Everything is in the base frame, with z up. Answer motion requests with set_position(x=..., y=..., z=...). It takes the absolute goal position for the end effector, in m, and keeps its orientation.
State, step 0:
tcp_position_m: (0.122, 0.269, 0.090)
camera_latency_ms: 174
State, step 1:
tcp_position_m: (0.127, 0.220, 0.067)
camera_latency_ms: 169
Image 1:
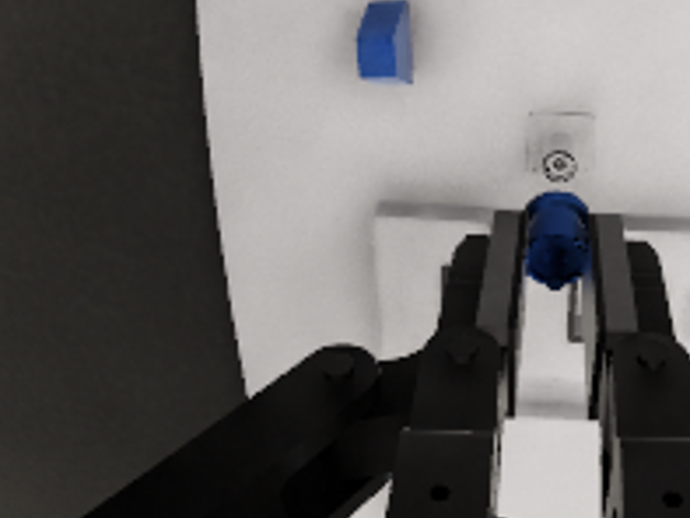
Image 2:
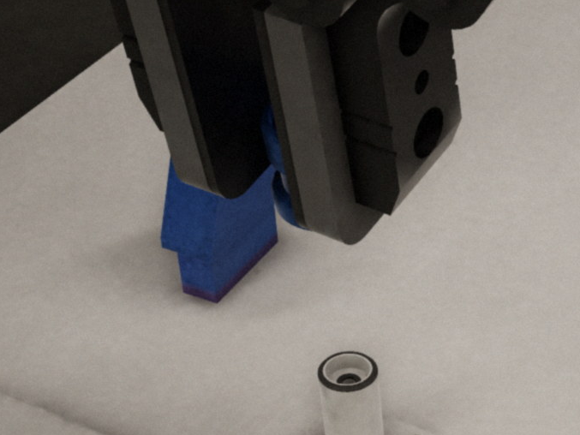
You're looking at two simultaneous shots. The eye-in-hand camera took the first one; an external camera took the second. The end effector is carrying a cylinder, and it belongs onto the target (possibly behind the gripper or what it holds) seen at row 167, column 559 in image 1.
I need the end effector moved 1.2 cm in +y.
set_position(x=0.127, y=0.232, z=0.067)

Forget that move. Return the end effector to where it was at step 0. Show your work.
Now at (0.127, 0.220, 0.067)
Move by (-0.005, 0.049, 0.023)
x: 0.127 - 0.005 = 0.122
y: 0.220 + 0.049 = 0.269
z: 0.067 + 0.023 = 0.090
=> set_position(x=0.122, y=0.269, z=0.090)
